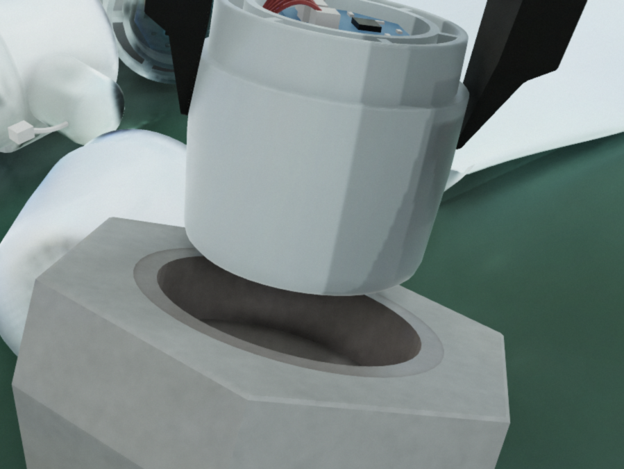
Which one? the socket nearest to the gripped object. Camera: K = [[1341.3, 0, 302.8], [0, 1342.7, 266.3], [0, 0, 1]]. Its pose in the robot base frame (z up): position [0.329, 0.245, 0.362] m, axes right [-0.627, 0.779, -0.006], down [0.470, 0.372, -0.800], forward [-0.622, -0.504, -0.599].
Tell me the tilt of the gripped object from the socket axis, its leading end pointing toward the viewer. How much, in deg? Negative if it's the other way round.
-5

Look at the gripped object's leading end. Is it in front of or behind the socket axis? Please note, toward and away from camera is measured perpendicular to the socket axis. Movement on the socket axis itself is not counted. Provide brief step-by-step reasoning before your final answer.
Leading end at [300, 253], socket at [290, 307]
Gap along the axis ≈ 5.6 mm
Pushed straight in, it lands at [294, 276]
Its miss has a component of 30.9 px away from the viewer
Scale that way ≈ 1.34 px/mm
Offset = 30.9 / 1.34 = 23.1 mm
Answer: behind

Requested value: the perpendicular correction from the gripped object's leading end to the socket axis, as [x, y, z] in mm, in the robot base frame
[17.2, 13.1, 8.2]

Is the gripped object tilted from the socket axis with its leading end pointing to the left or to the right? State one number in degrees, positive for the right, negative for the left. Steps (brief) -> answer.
Leading end at [300, 253]
50 mm back along its center line: [338, 37]
If it were straight, that would be at [361, 39]
The difference has a component of 22.5 px to the left
At about 4.64 px/mm, that's 22.5 / 4.64 = 4.8 mm
Its tail end leans asin(4.8 / 50) = 6° that way, so its leading end points to the right
Answer: 6

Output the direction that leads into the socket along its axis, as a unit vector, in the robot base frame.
[0.43, 0.00, -0.90]

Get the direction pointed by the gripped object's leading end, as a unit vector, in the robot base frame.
[0.31, 0.03, -0.95]

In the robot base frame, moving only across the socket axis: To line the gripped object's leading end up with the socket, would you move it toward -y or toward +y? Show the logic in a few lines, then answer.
Move to the right ≈ 1.0 mm, along [-0.48, 0.85, -0.23]
Move away from the viewer ≈ -23.1 mm, along [-0.77, -0.53, -0.36]
y: 1.0 × 0.85 + -23.1 × -0.53 = 13.1 mm
Answer: +y

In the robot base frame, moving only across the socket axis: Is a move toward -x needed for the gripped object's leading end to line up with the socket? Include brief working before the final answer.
Move to the right ≈ 1.0 mm, along [-0.48, 0.85, -0.23]
Move away from the viewer ≈ -23.1 mm, along [-0.77, -0.53, -0.36]
x: 1.0 × -0.48 + -23.1 × -0.77 = 17.3 mm
Answer: no

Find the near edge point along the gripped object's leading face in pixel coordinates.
[289, 295]

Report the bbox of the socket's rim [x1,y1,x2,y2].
[156, 256, 420, 366]

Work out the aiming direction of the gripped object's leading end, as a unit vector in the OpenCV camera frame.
[-0.16, 0.92, 0.36]

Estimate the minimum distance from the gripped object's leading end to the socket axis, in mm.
23.1
